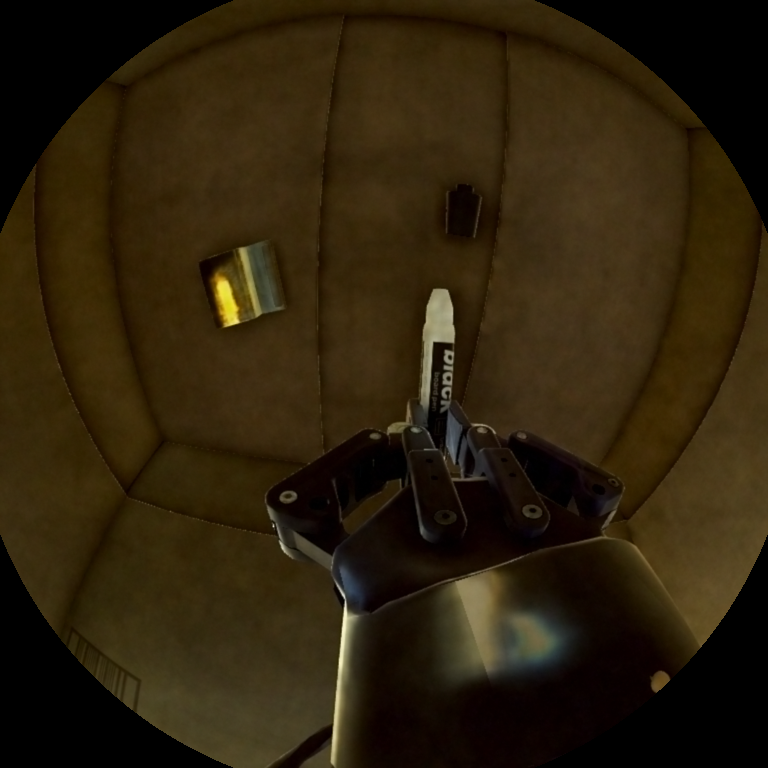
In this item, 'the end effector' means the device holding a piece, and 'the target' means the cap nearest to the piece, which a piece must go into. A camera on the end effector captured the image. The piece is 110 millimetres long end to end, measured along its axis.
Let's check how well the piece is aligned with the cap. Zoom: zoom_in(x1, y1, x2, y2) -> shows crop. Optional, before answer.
zoom_in(350, 170, 520, 340)
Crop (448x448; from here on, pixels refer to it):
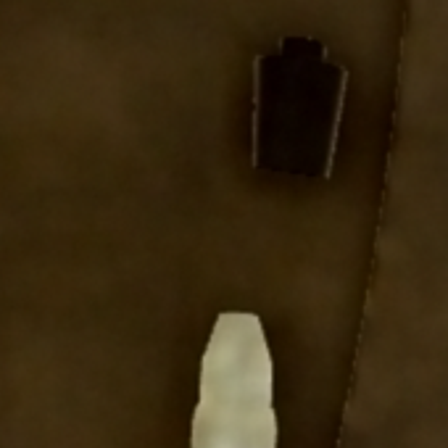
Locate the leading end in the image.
(238, 316)
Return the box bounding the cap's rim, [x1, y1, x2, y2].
[254, 165, 326, 176]
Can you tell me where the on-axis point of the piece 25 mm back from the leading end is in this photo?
(233, 436)
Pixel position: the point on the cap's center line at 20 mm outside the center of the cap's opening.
(279, 265)
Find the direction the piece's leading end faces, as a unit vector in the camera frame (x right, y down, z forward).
[0.04, -0.99, -0.15]
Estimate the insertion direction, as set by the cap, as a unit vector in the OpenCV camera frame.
[0.06, -0.86, -0.50]
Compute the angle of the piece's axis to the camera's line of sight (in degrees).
79°
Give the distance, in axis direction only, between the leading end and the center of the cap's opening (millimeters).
32 mm
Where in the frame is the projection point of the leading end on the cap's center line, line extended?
(272, 320)
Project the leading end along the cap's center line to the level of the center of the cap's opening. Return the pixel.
(255, 165)
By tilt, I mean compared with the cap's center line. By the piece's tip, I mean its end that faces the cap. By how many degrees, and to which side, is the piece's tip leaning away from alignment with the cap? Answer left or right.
6 degrees, left
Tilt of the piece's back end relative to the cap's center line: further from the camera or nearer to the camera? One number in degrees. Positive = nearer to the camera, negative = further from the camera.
21
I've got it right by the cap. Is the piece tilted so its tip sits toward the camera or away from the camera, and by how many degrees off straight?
Tip away from the camera, 21°
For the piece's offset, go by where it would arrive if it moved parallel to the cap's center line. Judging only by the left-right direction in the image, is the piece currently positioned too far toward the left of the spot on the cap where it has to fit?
Yes
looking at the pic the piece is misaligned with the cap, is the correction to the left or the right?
to the right
